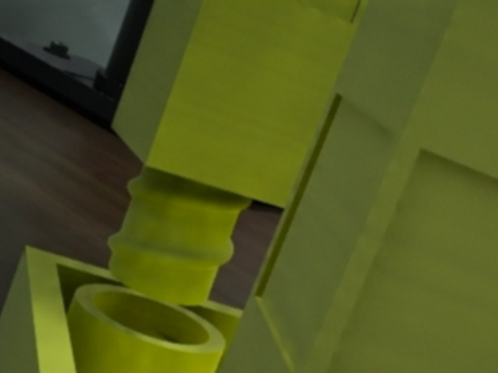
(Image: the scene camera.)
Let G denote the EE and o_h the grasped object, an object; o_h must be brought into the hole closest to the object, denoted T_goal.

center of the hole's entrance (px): x=151, y=317
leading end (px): x=157, y=285
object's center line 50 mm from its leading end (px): x=243, y=48
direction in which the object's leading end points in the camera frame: [-0.38, 0.90, 0.21]
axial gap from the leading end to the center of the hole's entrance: 8 mm
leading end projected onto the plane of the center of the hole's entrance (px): x=144, y=320
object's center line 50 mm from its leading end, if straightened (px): x=247, y=50
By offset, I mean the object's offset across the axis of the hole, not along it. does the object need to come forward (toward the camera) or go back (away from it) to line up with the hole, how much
back, 3 mm
